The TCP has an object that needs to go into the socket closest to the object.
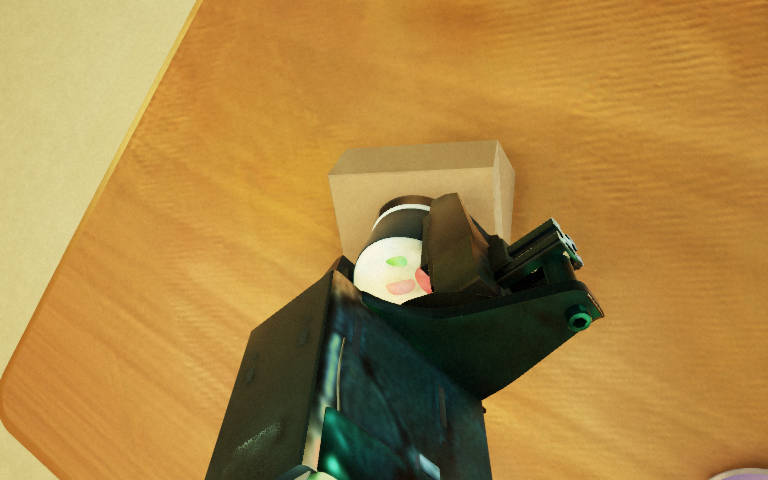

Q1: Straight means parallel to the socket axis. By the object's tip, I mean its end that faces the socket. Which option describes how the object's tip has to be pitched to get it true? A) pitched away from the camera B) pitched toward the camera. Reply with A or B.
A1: B

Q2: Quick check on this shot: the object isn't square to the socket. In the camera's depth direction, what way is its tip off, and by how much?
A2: Away from the camera, 5°

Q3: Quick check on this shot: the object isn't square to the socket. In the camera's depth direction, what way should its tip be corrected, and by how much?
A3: Toward the camera, 5°
